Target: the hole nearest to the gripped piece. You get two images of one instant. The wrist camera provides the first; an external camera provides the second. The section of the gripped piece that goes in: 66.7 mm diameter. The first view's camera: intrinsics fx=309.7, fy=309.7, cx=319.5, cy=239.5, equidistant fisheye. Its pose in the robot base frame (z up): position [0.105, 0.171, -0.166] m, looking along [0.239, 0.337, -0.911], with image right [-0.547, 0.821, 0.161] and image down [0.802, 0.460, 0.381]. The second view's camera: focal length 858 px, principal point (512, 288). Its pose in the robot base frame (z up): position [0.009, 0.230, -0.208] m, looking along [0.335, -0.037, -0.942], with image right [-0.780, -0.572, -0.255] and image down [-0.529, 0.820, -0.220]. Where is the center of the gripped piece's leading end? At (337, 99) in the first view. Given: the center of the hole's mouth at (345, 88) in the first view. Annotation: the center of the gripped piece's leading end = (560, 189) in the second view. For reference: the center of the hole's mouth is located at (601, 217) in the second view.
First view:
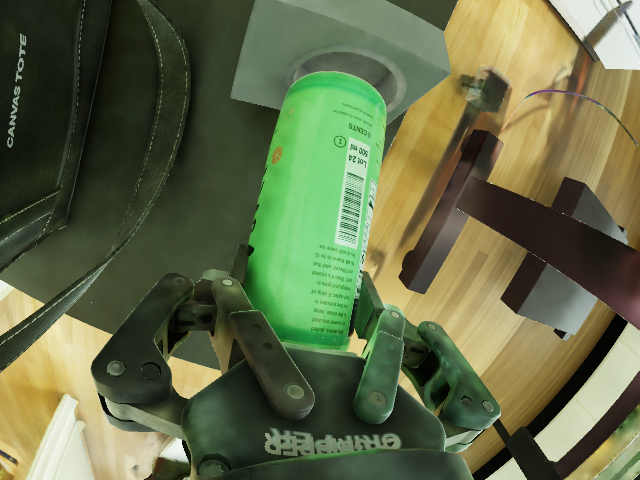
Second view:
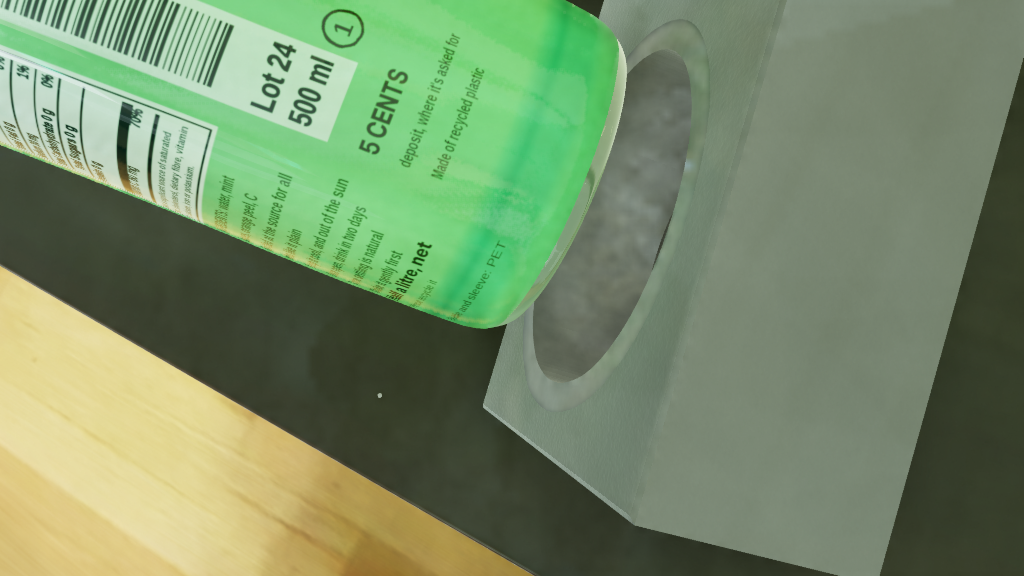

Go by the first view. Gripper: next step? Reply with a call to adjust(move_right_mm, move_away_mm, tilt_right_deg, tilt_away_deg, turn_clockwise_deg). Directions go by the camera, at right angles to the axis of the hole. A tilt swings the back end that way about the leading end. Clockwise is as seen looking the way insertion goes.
adjust(4.5, -2.5, 5, 0, 0)
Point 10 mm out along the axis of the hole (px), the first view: (344, 99)
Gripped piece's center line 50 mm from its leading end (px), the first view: (323, 165)
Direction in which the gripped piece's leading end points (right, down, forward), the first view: [0.18, -0.97, 0.19]
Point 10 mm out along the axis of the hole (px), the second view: (556, 201)
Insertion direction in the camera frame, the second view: [0.92, 0.29, 0.25]
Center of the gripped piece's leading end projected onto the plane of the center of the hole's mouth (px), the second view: (598, 202)
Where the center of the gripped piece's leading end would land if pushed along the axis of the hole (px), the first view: (338, 89)
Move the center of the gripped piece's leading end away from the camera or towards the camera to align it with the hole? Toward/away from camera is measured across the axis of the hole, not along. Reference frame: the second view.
Towards
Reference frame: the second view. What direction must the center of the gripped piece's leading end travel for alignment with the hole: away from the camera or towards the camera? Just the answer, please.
Towards
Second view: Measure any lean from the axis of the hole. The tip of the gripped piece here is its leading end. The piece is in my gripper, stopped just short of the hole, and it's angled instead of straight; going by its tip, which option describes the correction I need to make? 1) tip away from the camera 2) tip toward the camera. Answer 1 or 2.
1
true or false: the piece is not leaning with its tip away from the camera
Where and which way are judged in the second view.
true
